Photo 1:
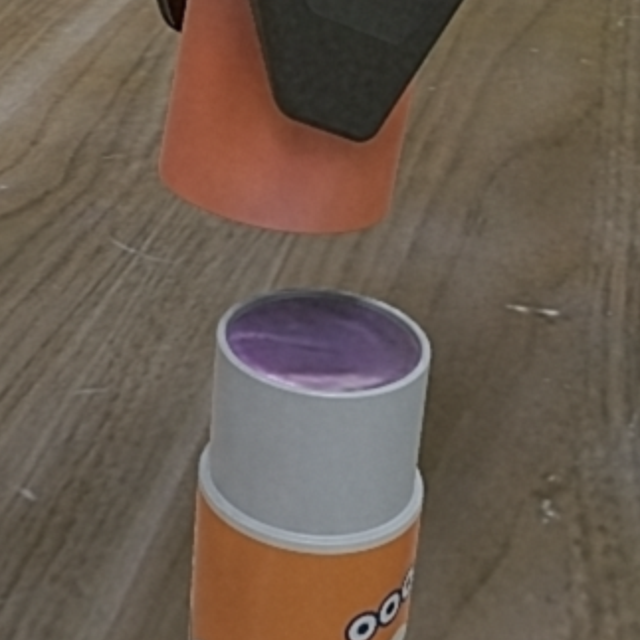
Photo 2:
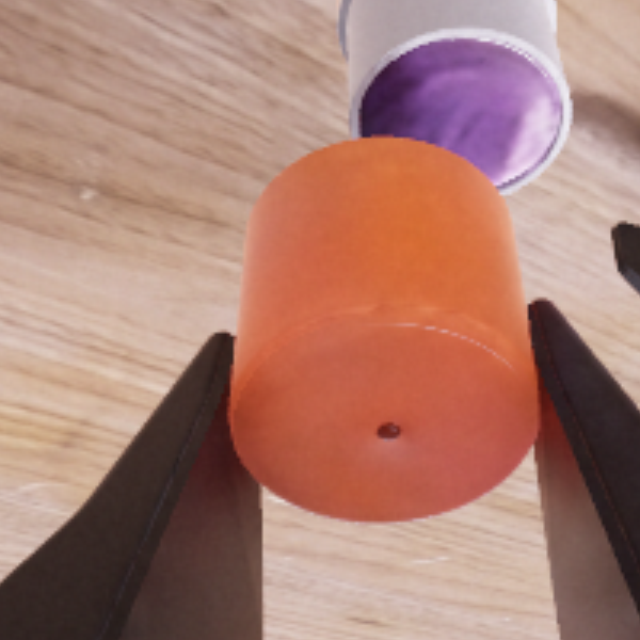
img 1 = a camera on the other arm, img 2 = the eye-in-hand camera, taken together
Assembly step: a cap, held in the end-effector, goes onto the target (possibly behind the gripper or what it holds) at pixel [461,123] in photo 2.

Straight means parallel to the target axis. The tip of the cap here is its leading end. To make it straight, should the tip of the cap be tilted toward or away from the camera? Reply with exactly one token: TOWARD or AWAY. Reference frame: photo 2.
TOWARD

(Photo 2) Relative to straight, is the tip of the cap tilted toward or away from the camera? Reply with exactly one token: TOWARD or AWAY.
AWAY

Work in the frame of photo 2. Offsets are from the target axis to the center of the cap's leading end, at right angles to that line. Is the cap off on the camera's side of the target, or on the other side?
the other side

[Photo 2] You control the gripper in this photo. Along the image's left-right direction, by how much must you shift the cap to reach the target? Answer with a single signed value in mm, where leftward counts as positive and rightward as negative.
-10 mm

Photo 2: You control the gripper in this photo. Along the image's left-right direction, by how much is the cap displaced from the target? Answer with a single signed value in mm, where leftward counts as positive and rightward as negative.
+10 mm
